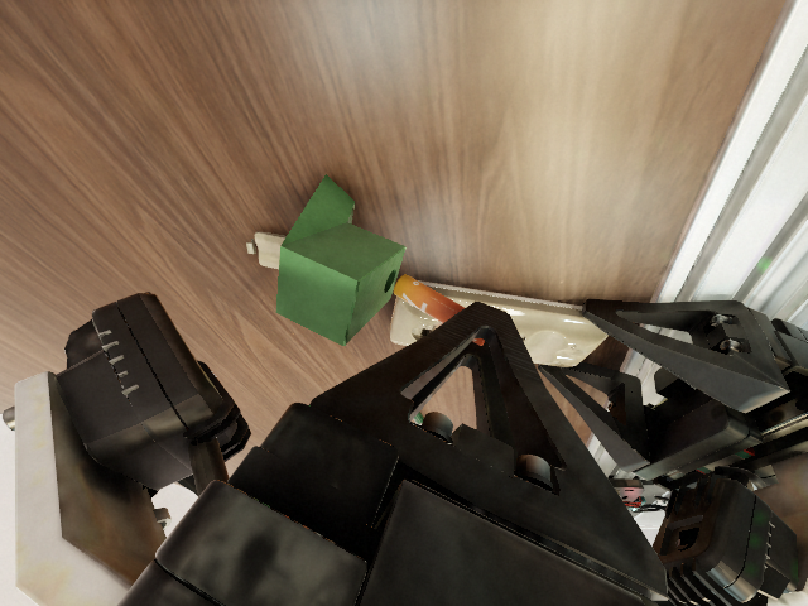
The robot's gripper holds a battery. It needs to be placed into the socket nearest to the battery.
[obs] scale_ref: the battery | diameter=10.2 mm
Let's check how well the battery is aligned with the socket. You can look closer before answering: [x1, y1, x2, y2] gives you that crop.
[370, 230, 500, 360]
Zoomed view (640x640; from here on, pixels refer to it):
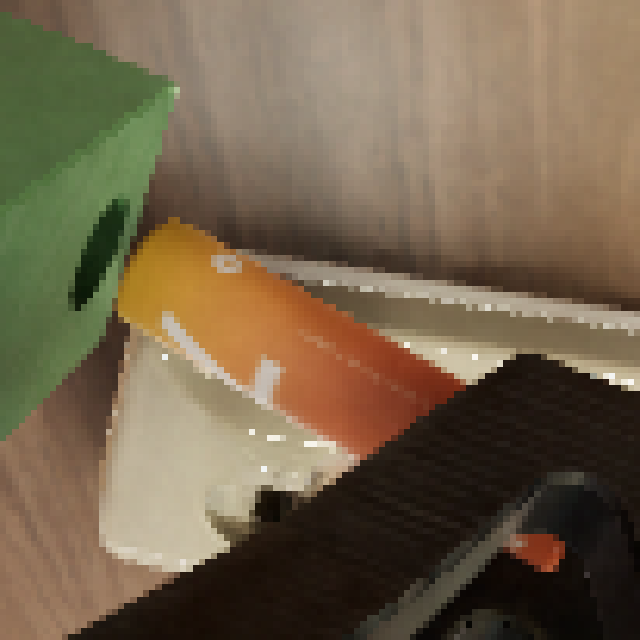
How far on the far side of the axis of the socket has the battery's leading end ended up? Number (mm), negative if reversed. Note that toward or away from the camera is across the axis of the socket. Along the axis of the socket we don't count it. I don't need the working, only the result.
3.3
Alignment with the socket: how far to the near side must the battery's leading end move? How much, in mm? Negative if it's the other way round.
3.3
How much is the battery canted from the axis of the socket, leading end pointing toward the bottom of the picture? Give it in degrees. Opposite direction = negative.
-6
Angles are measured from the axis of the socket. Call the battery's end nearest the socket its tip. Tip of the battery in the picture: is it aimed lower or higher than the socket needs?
higher
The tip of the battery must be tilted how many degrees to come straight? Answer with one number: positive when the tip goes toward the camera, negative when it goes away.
+7°
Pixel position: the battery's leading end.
(146, 267)
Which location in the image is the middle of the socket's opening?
(99, 252)
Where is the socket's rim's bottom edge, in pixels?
(74, 310)
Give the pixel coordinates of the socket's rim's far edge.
(113, 258)
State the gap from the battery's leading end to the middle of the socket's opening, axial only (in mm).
3.6
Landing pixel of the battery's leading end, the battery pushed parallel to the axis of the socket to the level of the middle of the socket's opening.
(110, 251)
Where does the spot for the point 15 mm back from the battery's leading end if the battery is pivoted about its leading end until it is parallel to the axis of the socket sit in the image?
(301, 335)
